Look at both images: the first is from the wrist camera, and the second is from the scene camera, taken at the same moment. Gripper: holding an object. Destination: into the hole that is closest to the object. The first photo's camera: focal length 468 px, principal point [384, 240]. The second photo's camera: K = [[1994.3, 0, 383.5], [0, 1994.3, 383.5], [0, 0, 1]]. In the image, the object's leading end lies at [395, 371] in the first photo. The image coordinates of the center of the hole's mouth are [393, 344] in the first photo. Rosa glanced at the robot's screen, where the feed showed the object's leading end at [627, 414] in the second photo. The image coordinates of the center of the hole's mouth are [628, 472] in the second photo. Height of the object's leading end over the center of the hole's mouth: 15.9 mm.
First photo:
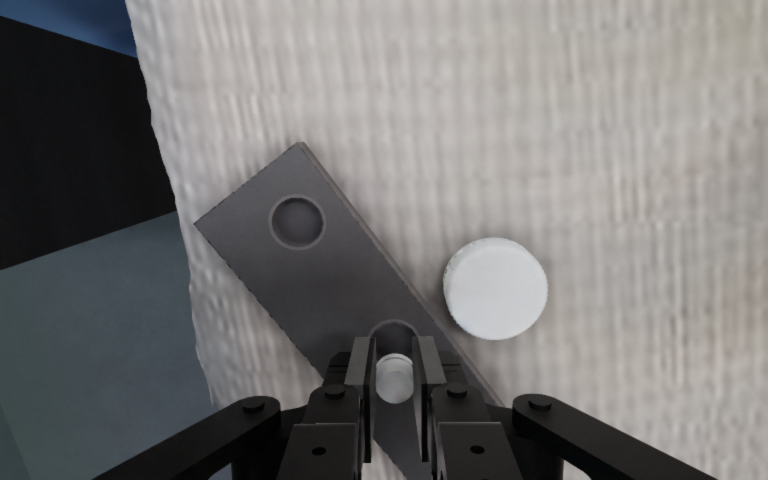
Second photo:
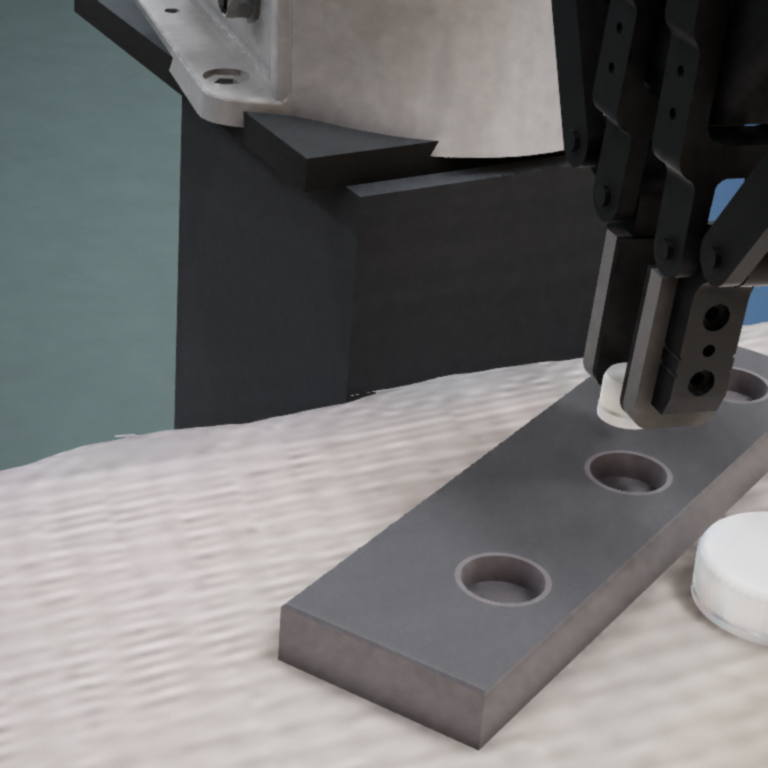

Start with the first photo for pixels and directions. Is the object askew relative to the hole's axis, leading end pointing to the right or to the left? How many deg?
0 deg
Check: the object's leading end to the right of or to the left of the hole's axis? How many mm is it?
0.4 mm right
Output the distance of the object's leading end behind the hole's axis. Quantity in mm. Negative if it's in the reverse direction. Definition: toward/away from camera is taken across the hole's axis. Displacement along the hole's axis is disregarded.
+2.8
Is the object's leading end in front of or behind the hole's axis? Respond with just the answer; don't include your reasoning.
behind
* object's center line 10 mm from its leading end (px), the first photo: [395, 387]
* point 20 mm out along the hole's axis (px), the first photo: [393, 370]
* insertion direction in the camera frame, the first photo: [0.02, -0.21, 0.98]
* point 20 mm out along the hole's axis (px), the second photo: [639, 396]
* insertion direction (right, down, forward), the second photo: [-0.07, 0.89, 0.46]
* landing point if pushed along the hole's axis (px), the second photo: [618, 474]
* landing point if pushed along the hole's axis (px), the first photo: [394, 351]
